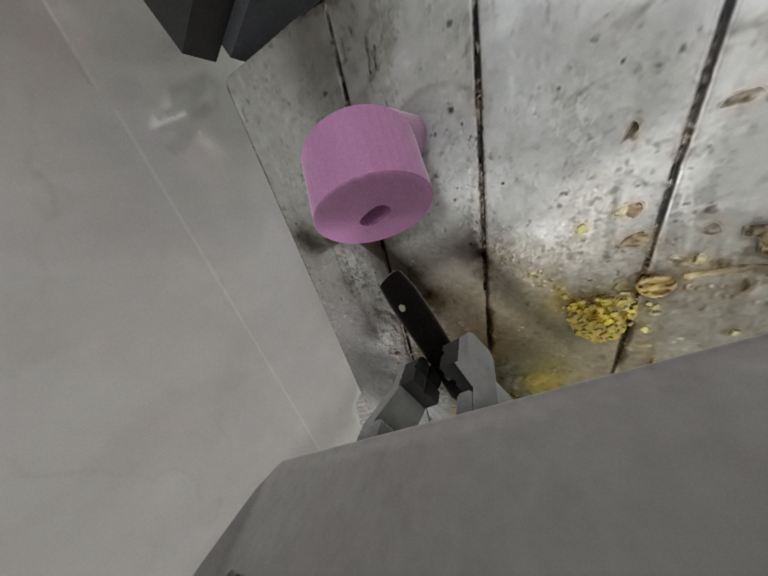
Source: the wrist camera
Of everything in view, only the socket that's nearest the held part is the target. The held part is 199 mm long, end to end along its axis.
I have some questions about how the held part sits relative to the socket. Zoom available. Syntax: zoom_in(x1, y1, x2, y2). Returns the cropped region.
zoom_in(280, 110, 550, 380)
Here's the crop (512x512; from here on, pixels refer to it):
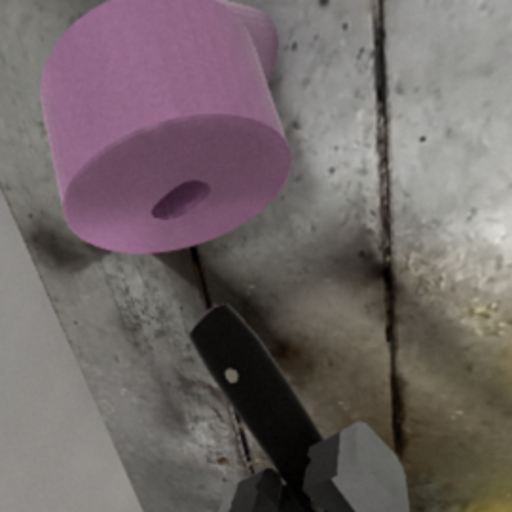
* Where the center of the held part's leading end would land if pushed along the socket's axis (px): [176, 203]
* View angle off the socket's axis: 60°
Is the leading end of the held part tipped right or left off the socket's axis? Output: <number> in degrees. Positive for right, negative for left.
-17
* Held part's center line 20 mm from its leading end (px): [243, 371]
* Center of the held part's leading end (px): [206, 314]
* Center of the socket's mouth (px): [180, 201]
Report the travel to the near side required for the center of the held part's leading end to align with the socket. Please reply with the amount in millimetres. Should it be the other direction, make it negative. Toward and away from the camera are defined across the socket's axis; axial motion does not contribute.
1
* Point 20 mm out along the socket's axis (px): [196, 259]
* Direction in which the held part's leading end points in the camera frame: [-0.53, -0.83, 0.19]
